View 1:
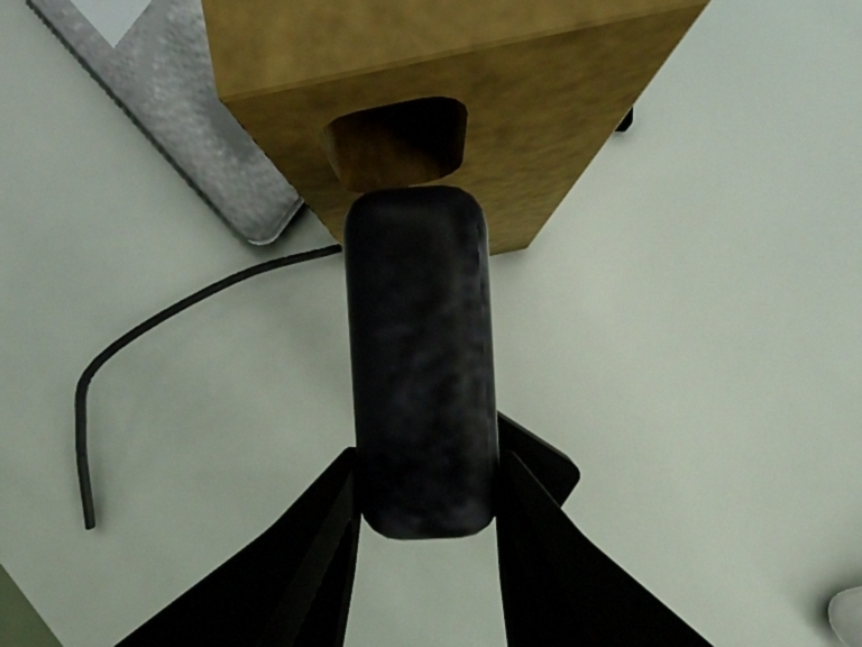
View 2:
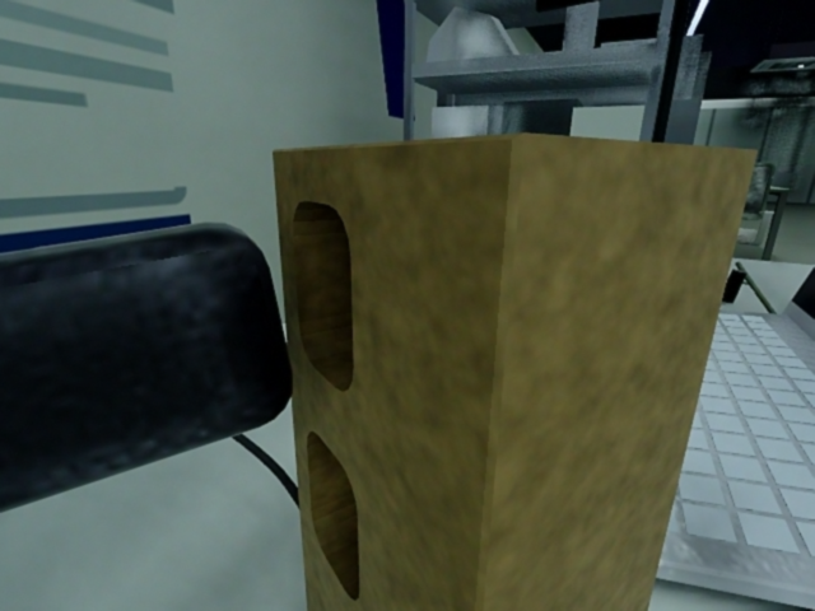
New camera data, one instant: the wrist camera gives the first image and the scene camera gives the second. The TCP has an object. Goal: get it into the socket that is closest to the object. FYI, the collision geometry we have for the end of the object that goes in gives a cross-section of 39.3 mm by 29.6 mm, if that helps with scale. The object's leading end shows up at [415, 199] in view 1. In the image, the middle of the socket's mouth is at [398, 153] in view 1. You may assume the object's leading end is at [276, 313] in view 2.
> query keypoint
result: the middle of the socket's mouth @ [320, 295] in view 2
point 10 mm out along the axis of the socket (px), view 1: [407, 196]
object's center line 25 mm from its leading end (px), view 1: [421, 310]
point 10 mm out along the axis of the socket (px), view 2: [275, 302]
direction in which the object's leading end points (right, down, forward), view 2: [0.90, -0.24, 0.37]
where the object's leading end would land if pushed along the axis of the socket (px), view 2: [324, 304]
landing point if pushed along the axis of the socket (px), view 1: [406, 155]

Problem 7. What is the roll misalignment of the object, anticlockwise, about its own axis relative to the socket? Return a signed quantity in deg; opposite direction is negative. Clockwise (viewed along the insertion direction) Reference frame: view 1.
0.8

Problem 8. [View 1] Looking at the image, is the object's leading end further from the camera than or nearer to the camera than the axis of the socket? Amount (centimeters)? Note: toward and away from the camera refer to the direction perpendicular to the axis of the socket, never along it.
0.18 cm further

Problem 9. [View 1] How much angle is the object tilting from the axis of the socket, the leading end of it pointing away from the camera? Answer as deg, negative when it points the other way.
-7.2

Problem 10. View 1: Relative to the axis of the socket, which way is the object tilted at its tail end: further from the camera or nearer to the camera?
further

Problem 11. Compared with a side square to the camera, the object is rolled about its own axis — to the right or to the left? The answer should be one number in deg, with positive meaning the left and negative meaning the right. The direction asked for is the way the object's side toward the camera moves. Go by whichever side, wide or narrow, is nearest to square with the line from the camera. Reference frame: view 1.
2.2

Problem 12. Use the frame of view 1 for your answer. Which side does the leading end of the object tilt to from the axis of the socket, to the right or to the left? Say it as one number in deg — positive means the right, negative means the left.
8.7

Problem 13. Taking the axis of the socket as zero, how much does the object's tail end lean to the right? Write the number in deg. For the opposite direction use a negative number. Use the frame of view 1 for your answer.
-8.7
